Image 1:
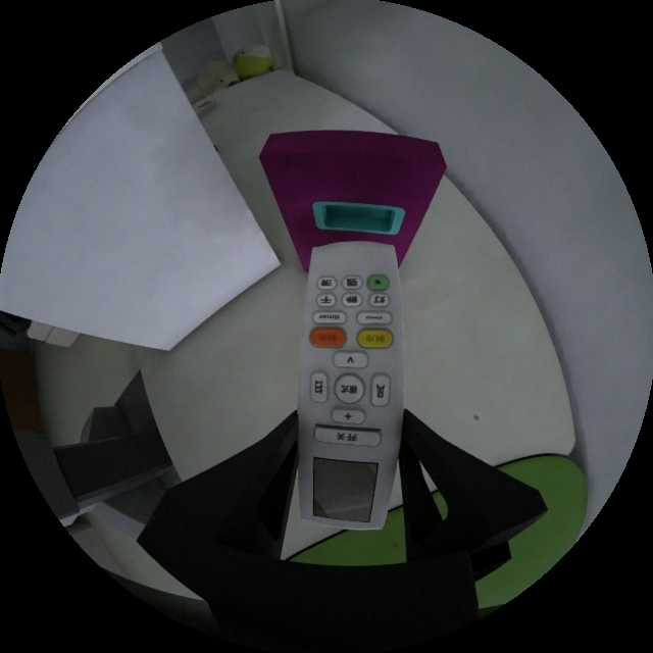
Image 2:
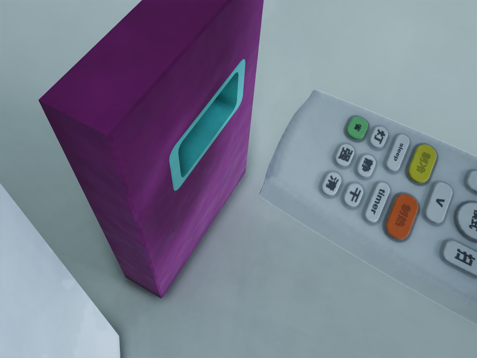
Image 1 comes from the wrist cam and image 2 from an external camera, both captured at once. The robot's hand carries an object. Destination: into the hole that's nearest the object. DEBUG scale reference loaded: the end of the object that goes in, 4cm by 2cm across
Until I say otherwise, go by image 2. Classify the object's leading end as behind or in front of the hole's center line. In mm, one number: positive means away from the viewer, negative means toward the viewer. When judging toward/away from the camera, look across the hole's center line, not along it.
-11.1
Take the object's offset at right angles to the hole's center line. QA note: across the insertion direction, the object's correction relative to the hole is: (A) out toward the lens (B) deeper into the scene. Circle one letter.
B
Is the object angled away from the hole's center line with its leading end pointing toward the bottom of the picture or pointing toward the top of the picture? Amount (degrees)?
1° up
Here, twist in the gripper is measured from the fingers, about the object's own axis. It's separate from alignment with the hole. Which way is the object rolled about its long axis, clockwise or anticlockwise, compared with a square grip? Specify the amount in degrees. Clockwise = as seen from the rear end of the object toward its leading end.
8° anticlockwise
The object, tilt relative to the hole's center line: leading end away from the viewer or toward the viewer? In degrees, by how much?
9° toward
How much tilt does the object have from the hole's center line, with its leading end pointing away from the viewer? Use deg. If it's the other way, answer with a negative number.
-9
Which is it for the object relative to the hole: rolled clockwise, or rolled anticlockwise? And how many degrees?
7° anticlockwise
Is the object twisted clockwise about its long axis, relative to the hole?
No
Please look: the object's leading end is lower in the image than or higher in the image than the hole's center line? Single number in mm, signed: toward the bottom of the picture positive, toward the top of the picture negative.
-6.0
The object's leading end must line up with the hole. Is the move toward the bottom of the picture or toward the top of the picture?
Down
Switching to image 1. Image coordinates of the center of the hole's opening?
(358, 218)
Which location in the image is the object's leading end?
(354, 247)
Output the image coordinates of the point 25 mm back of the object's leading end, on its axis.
(354, 297)
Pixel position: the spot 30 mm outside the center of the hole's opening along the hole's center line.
(355, 261)
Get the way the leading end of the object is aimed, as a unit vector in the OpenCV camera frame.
[0.03, -1.00, 0.06]
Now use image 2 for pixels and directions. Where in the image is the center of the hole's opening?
(210, 124)
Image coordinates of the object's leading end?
(280, 139)
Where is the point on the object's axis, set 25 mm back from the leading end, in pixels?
(346, 173)
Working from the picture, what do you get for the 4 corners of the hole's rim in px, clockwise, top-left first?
(238, 68), (236, 106), (181, 180), (177, 147)
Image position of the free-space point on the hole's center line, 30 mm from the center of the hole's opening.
(281, 158)
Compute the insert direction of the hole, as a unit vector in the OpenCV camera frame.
[-0.87, -0.44, 0.22]
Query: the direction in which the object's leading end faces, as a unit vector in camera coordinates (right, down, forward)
[-0.89, -0.46, 0.07]
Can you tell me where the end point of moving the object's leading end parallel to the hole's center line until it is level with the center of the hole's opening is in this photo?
(208, 105)
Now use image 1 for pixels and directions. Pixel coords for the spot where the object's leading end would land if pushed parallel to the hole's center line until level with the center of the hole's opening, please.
(356, 204)
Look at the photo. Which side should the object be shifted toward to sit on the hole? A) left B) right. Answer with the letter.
B
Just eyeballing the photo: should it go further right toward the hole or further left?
It should go further right.
